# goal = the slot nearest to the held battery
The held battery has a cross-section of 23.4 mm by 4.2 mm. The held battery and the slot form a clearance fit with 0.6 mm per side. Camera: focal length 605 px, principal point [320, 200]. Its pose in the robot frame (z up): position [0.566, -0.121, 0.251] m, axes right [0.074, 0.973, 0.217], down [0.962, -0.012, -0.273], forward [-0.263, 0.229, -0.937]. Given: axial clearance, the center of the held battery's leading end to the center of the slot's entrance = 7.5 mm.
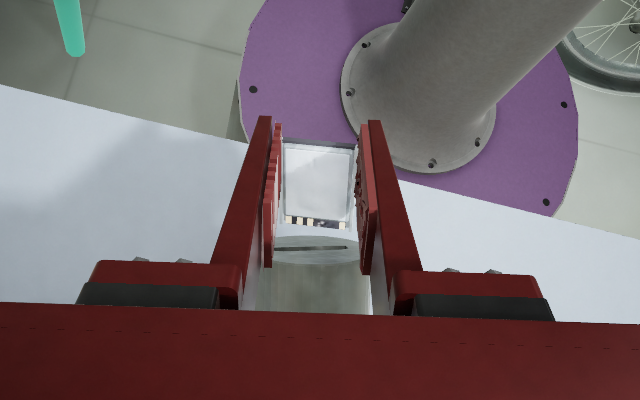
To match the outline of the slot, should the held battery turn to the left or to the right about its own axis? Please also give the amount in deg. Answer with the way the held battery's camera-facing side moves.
Right, 21°
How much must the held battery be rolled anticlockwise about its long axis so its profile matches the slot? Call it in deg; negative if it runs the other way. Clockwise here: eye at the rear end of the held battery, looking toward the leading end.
21
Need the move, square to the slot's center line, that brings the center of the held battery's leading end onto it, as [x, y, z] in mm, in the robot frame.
[-0.3, -1.4, -0.5]
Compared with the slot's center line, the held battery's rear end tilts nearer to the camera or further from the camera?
Nearer
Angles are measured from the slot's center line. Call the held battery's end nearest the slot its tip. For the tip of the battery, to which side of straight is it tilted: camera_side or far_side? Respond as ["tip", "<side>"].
["tip", "far_side"]
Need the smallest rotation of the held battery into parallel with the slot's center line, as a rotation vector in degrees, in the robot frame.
[-2, -26, -5]
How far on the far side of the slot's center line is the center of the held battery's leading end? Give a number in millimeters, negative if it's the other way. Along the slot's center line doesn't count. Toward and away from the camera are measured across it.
-0.3
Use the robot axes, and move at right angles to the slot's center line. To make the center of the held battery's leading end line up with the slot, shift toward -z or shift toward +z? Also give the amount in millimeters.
-z, 0.5 mm
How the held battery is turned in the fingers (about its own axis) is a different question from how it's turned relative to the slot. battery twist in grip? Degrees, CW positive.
+8°
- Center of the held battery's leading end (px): [316, 225]
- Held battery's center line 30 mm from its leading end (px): [318, 145]
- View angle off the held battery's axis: 52°
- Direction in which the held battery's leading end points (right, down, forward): [-0.03, 0.81, 0.59]
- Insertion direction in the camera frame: [-0.03, 0.99, 0.16]
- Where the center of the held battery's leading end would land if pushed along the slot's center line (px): [315, 248]
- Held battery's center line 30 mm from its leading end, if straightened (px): [318, 132]
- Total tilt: 27°
